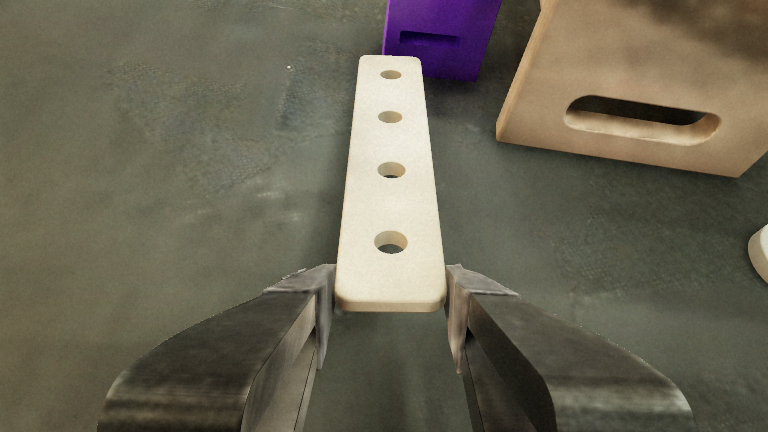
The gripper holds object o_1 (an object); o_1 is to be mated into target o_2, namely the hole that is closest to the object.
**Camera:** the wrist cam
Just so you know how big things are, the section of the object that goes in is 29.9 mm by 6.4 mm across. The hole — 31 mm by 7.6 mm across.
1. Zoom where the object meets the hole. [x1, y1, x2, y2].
[260, 0, 570, 310]
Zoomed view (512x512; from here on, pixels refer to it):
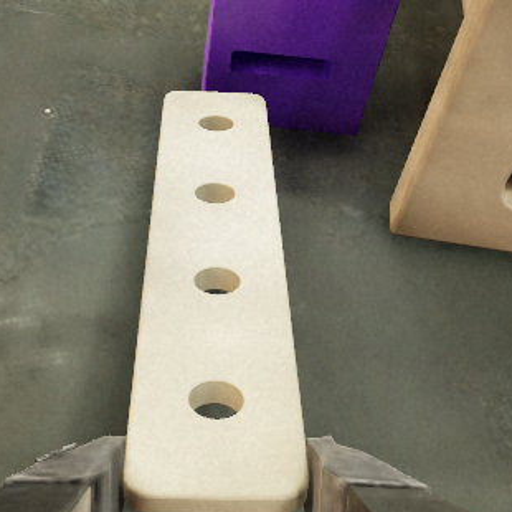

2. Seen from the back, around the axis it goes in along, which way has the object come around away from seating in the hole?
Counterclockwise

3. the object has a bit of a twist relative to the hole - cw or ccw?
ccw

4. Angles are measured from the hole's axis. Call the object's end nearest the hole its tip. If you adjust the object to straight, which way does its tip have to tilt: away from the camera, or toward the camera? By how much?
Toward the camera, 14 degrees

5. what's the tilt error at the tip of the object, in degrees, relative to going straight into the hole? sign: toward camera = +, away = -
-14°

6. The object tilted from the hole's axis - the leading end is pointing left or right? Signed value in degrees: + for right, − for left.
-2

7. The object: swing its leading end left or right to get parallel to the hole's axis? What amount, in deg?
2° right

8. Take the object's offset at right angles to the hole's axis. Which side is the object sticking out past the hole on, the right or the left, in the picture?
left

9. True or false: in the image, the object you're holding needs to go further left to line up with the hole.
False
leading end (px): (213, 100)
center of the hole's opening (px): (280, 65)
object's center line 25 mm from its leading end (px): (213, 139)
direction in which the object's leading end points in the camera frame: [0.01, -0.66, 0.75]

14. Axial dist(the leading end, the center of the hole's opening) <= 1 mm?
no
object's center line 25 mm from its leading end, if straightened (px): (211, 157)
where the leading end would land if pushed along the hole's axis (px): (214, 66)
